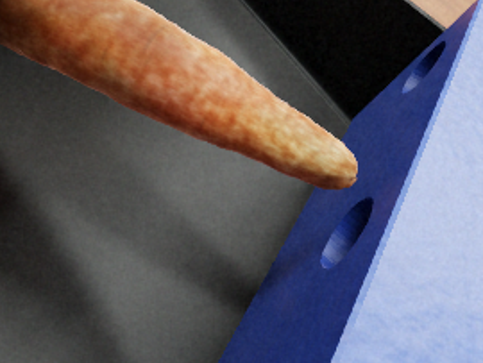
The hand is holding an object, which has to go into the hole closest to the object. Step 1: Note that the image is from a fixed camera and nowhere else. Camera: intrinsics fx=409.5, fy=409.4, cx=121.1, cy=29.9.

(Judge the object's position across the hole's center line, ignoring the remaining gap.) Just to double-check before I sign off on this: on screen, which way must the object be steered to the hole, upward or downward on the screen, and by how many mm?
Downward, 7.9 mm

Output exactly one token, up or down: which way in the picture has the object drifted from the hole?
up

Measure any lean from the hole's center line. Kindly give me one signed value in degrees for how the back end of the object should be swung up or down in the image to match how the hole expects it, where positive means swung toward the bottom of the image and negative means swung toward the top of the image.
-8°

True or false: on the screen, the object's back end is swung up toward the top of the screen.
False

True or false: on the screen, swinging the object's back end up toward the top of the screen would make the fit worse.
False
